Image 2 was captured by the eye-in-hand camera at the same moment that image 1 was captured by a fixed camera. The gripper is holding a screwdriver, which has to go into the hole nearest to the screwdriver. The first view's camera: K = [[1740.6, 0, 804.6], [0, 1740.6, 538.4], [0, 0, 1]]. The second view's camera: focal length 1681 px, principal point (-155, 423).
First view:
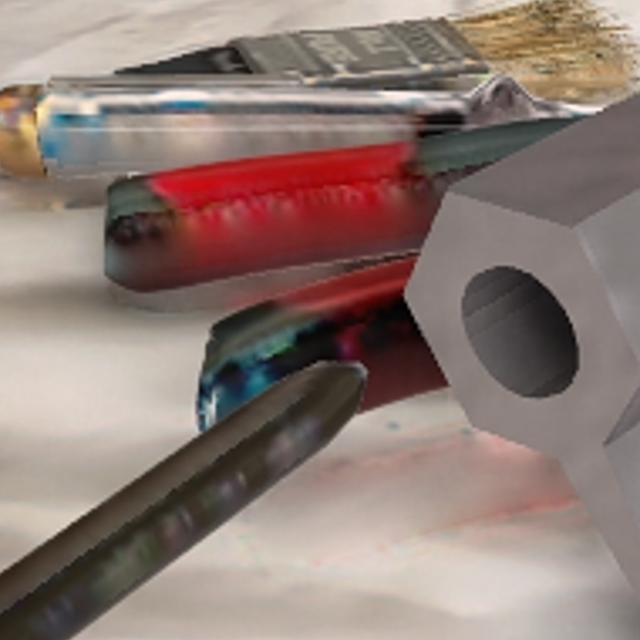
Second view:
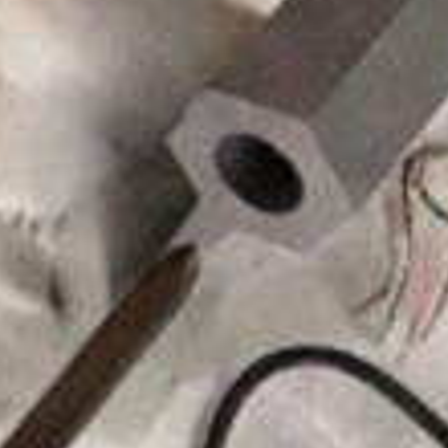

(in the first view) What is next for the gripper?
Swing the screwdriver's tail end 4.4° toward the top of the picture, pivoting on its leading end. Shift the screwdriver 3.8 mm toward the bottom of the picture. Then guide it straight in.
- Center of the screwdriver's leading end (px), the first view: (361, 371)
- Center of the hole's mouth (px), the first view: (519, 333)
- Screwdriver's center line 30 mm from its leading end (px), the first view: (54, 591)
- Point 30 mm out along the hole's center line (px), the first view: (250, 498)
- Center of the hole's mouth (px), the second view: (257, 174)
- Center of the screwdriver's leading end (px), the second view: (196, 245)
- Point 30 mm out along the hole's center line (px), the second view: (117, 341)
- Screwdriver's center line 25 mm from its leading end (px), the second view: (66, 400)
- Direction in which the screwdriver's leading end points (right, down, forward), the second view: [0.64, -0.71, 0.30]
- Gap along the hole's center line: 15.9 mm
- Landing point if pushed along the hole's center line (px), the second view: (270, 158)
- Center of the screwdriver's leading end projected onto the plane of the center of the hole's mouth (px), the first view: (496, 292)
